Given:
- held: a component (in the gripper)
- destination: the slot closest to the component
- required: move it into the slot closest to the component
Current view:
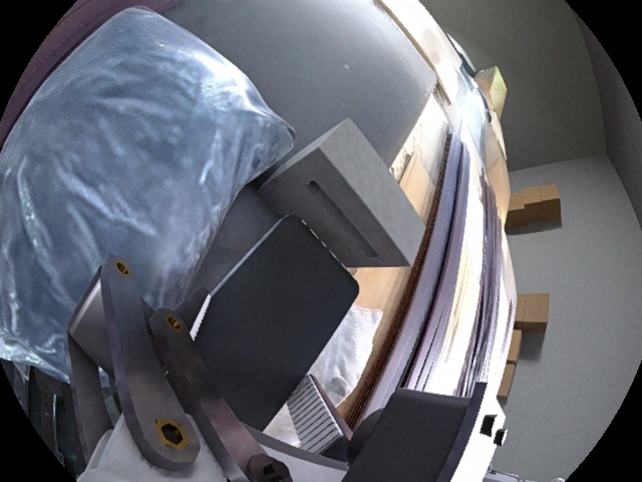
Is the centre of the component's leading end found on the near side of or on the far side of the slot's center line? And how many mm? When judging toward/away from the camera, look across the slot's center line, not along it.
4.3 mm to the far side

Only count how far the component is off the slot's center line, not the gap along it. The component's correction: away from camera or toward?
Toward the camera.

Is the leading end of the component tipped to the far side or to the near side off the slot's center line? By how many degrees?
4° to the far side

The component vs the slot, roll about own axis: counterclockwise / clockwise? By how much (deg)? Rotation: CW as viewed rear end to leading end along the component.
7° counterclockwise

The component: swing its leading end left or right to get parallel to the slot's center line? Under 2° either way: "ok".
left
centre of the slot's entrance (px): (344, 222)
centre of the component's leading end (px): (327, 251)
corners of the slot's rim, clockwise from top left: (303, 184), (313, 179), (379, 256), (368, 257)
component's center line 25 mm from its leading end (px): (306, 279)
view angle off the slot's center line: 57°
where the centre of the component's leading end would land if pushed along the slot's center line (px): (343, 226)
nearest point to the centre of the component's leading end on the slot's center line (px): (328, 248)
